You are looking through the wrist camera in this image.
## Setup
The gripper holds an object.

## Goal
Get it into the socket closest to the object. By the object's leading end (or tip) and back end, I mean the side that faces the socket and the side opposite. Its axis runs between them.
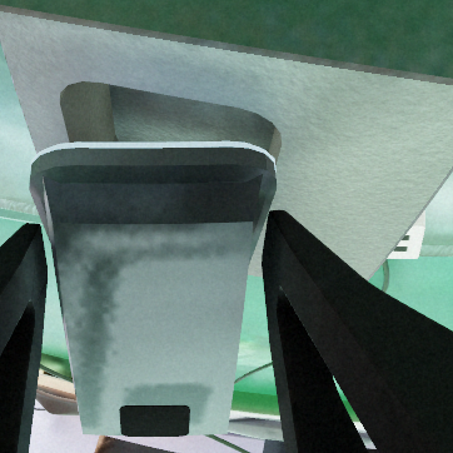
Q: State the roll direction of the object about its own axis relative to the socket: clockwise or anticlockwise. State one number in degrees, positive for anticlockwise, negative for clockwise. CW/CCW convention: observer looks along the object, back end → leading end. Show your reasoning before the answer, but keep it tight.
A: Across its leading end, its midline runs from (51, 222) to (256, 220)
Matched to the socket, that would run from (52, 222) to (256, 220)
So it's rolled about 1° clockwise
=> -1

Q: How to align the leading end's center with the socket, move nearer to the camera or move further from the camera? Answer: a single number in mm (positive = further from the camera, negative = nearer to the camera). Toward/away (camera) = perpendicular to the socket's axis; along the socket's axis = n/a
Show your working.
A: Leading end at (153, 223), socket at (168, 186)
Gap along the axis ≈ 11.4 mm
Pushed straight in, it lands at (166, 179)
Its miss has a component of 6.5 px nearer to the camera
Scale that way ≈ 2.01 px/mm
Offset = 6.5 / 2.01 = 3.2 mm
=> +3.2

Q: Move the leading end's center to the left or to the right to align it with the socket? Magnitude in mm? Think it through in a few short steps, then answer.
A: Leading end at (153, 223), socket at (168, 186)
Gap along the axis ≈ 11.4 mm
Pushed straight in, it lands at (166, 179)
Its miss has a component of 3.9 px to the left
Scale that way ≈ 4.39 px/mm
Offset = 3.9 / 4.39 = 0.9 mm
=> 0.9 mm right

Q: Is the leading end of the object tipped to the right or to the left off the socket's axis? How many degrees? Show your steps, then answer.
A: Leading end at (153, 223)
30 mm back along its center line: (154, 358)
If it were straight, that would be at (116, 353)
The difference has a component of 37.9 px to the right
At about 5.16 px/mm, that's 37.9 / 5.16 = 7.3 mm
Its back end leans asin(7.3 / 30) = 14° that way, so its leading end points to the left
=> 14° left

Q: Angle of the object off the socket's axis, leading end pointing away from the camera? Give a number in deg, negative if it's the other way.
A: +2

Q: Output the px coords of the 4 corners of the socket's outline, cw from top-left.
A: (52, 73), (289, 116), (247, 260), (91, 227)

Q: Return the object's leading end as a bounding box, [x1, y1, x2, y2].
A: [21, 134, 283, 275]

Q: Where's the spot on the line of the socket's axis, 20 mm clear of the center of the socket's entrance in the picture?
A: (146, 265)

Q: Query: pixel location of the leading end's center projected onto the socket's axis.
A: (156, 230)

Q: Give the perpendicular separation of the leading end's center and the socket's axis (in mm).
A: 3.4
